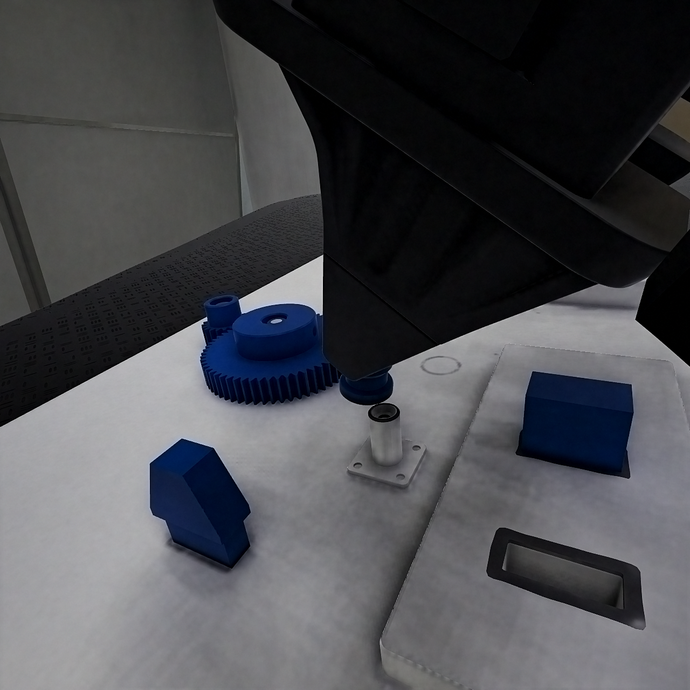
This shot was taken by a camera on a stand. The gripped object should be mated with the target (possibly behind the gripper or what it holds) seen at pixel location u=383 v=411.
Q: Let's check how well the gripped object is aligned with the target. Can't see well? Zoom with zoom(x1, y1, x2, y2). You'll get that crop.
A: zoom(310, 360, 430, 480)
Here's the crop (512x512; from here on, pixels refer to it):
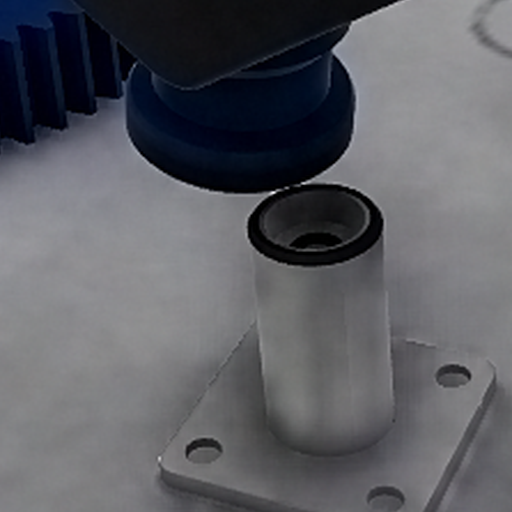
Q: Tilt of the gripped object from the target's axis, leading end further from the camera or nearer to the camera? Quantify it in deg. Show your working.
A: If it were straight, the gripped object would be seen about 59° from end-on
It's seen about 53° from end-on
Its top leans 59 - 53 = 6° nearer to the camera, so its leading end points further from the camera
Answer: 6° further
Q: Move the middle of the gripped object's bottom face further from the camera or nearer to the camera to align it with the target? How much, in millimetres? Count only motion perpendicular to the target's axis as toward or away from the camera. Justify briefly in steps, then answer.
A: Leading end at (238, 125), target at (314, 218)
Gap along the axis ≈ 2.7 mm
Pushed straight on, it lands at (242, 160)
Its miss has a component of 63.6 px further from the camera
Scale that way ≈ 8.75 px/mm
Offset = 63.6 / 8.75 = 7.3 mm
Answer: 7.3 mm nearer
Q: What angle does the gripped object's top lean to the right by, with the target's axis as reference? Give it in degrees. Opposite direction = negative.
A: 6
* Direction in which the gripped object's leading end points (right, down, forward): [-0.01, 0.85, 0.52]
